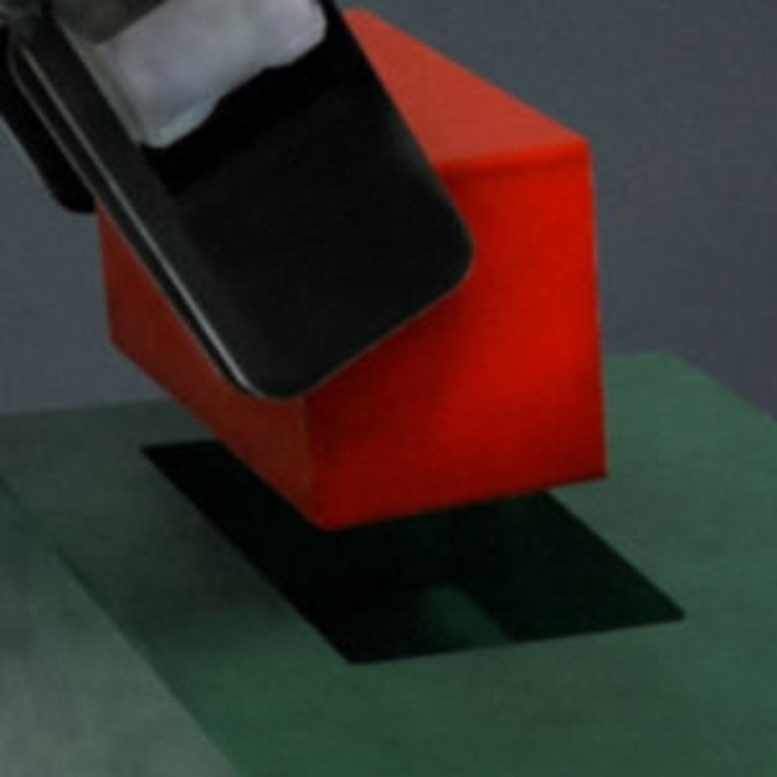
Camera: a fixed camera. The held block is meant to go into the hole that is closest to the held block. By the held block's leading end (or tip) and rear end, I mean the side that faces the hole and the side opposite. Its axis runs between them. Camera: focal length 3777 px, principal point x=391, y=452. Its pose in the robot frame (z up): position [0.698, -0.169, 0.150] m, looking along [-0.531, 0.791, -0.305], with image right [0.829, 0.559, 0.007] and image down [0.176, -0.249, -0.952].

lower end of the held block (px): x=359, y=411
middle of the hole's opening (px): x=410, y=527
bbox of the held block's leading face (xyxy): [112, 304, 607, 538]
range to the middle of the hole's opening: 33.5 cm
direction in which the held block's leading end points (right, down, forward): [0.05, 0.94, 0.33]
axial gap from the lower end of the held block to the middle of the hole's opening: 0.95 cm
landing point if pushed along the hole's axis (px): x=358, y=511
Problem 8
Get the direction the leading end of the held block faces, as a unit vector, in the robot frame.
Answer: [0.03, 0.06, -1.00]
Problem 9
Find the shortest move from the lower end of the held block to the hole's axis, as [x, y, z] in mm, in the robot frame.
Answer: [6.3, -1.1, 0.0]
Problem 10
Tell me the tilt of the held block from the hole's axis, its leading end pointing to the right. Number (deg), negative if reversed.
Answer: 3
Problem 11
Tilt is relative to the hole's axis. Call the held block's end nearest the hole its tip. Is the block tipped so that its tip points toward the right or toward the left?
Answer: Its tip points toward the right.
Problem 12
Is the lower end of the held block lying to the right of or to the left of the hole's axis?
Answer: left
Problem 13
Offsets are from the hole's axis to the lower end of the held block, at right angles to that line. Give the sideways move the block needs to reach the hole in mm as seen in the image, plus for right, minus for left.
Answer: +4.6 mm
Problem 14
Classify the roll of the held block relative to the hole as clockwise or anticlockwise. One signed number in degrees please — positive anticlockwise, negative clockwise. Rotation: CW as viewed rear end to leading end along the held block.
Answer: 1
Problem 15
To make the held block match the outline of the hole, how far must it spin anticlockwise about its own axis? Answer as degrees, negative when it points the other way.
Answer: -1
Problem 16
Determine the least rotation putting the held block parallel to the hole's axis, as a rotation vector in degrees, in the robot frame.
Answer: [-3, 2, 0]
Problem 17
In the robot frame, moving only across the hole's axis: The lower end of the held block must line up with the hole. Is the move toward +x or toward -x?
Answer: +x
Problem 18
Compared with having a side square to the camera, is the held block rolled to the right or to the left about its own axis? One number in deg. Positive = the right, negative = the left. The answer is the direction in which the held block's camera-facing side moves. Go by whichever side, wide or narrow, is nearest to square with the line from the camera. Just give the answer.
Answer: 20
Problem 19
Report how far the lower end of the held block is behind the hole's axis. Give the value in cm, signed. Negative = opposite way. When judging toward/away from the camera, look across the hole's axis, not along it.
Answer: 0.44
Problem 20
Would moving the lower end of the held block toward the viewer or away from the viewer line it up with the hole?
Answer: toward
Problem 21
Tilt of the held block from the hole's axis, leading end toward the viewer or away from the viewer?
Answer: away
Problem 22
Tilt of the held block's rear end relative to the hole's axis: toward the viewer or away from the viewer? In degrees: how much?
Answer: toward, 2°
